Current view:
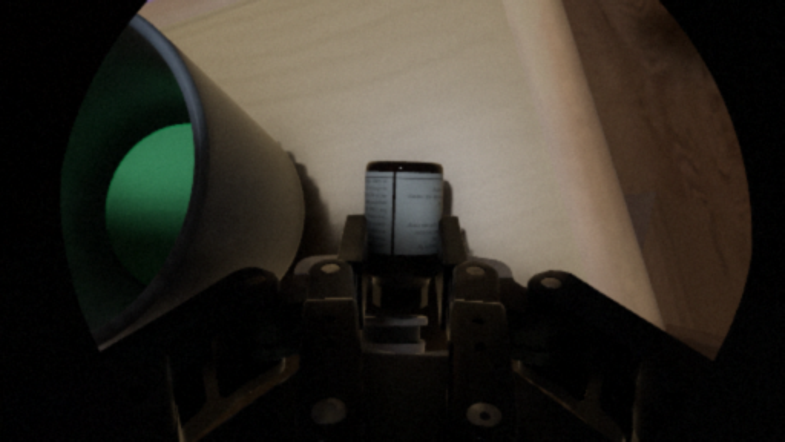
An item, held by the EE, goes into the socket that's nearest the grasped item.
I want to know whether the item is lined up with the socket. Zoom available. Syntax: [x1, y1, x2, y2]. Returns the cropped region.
[270, 130, 540, 400]
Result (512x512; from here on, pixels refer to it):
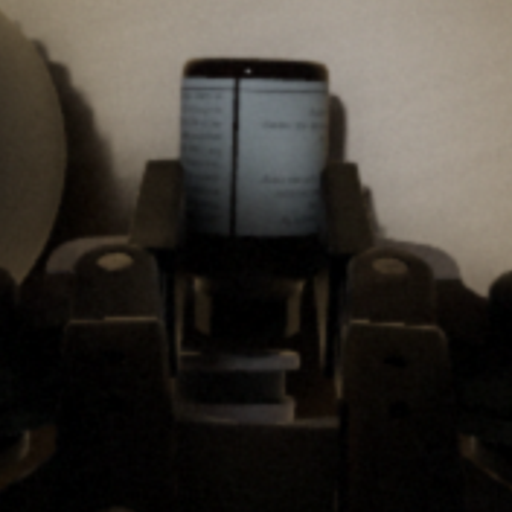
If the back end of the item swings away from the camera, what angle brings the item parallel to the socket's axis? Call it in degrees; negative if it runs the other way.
11
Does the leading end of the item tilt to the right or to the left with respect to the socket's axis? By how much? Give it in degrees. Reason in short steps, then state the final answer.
Leading end at (247, 329)
30 mm back along its center line: (252, 159)
If it were straight, that would be at (250, 160)
The difference has a component of 1.4 px to the right
At about 5.65 px/mm, that's 1.4 / 5.65 = 0.2 mm
Its back end leans asin(0.2 / 30) = 0° that way
=> 0°
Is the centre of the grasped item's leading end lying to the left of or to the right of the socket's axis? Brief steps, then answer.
Leading end at (247, 329), socket at (228, 351)
Gap along the axis ≈ 4.0 mm
Pushed straight in, it lands at (246, 351)
Its miss has a component of 17.8 px to the right
Scale that way ≈ 5.68 px/mm
Offset = 17.8 / 5.68 = 3.1 mm
=> right
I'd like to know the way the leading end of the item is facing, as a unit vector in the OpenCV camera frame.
[-0.03, 1.00, 0.07]
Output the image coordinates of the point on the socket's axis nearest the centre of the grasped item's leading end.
(229, 328)
